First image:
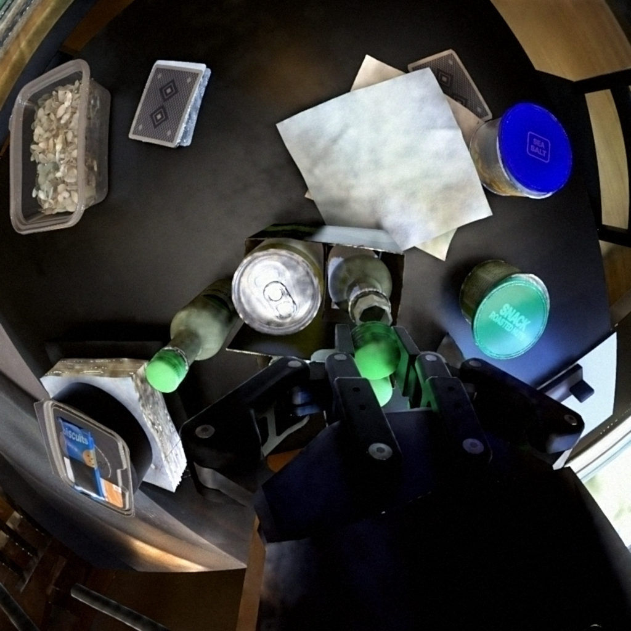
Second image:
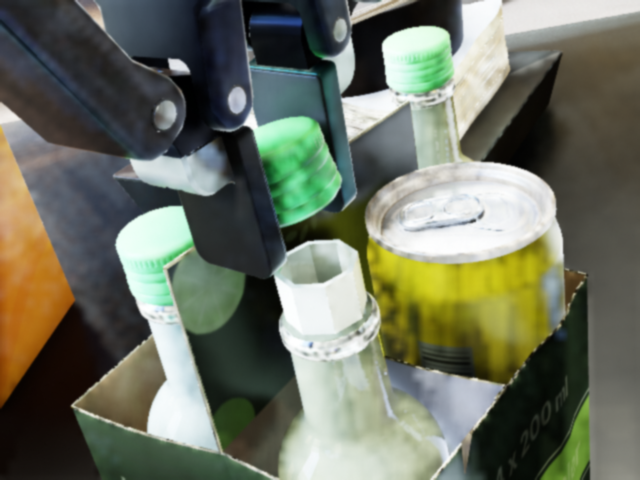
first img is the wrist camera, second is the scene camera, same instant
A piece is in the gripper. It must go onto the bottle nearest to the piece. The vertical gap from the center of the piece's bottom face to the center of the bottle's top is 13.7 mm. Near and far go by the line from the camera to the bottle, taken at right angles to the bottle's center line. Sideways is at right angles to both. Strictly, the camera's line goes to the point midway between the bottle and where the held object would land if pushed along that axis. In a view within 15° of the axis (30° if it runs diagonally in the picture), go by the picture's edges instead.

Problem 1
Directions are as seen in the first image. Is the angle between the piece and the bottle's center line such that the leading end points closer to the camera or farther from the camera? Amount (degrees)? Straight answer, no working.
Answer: 11° closer
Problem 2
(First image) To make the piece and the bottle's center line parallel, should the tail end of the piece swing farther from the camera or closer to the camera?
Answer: Closer
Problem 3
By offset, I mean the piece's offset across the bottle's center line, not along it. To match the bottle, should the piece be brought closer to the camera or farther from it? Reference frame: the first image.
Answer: Closer
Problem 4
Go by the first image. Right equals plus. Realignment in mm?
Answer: 4.8 mm
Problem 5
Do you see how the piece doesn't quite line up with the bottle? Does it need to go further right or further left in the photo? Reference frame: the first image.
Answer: It needs to go further right.
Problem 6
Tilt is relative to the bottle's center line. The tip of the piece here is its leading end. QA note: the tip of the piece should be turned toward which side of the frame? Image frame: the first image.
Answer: Left
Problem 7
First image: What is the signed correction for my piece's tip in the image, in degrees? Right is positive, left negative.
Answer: -4°
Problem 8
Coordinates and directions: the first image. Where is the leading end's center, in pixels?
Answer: (371, 339)
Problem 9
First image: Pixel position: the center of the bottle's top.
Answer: (374, 320)
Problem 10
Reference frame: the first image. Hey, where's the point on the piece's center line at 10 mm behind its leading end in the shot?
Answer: (373, 352)
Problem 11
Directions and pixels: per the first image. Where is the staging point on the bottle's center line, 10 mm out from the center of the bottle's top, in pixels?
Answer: (376, 327)
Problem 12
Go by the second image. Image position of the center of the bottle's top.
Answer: (315, 262)
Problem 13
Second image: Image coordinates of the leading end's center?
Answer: (292, 204)
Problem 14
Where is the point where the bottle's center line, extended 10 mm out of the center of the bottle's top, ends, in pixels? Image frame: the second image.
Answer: (307, 227)
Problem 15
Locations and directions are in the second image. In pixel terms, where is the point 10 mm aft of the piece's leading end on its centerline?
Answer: (276, 167)
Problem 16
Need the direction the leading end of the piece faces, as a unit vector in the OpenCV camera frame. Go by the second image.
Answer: [0.35, 0.84, 0.41]
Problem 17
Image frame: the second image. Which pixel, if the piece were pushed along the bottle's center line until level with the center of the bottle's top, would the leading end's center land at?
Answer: (304, 252)
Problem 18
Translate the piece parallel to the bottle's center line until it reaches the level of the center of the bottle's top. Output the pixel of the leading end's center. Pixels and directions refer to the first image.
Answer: (368, 329)
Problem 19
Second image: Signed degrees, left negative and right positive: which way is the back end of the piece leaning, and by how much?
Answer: -9°
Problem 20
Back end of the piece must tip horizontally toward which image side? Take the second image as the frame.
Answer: Right
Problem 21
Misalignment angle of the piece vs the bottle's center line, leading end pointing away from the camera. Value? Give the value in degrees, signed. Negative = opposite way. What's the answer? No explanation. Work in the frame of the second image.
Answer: -8
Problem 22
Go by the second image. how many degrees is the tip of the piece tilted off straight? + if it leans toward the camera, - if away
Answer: +8°
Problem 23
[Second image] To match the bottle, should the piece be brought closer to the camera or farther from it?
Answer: Closer
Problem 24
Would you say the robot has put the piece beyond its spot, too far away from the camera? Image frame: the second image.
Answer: Yes
